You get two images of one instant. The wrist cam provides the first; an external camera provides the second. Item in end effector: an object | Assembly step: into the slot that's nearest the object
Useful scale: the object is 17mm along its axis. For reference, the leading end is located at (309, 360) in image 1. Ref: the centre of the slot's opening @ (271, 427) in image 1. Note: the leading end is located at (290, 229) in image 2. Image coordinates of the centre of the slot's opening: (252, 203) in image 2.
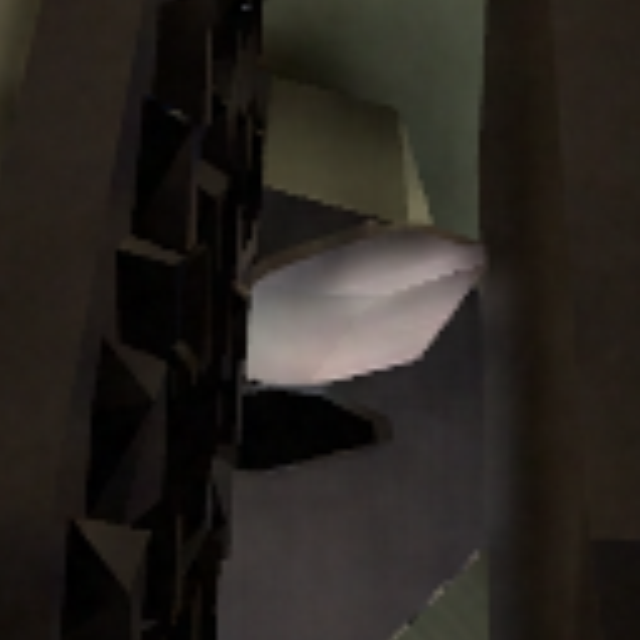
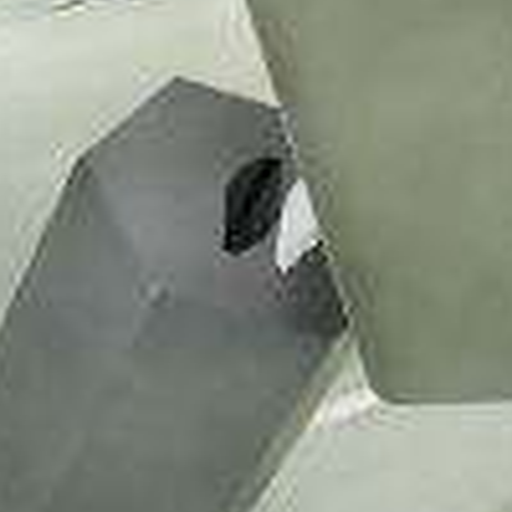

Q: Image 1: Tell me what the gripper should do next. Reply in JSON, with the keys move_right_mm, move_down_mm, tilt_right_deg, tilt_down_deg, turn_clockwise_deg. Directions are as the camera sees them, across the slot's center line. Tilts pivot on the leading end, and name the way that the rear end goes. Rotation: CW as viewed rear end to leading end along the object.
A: {"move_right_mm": -1.2, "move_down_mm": 2.3, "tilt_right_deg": -5, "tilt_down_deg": 9, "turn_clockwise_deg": 0}
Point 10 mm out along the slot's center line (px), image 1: (279, 423)
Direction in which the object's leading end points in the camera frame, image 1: [-0.16, 0.34, 0.93]
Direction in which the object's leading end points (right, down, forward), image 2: [-0.51, 0.47, 0.72]
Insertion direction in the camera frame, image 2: [-0.40, 0.61, 0.68]
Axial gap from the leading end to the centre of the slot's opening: 1 mm
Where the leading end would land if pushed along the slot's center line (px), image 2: (285, 237)
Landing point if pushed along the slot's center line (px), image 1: (308, 360)
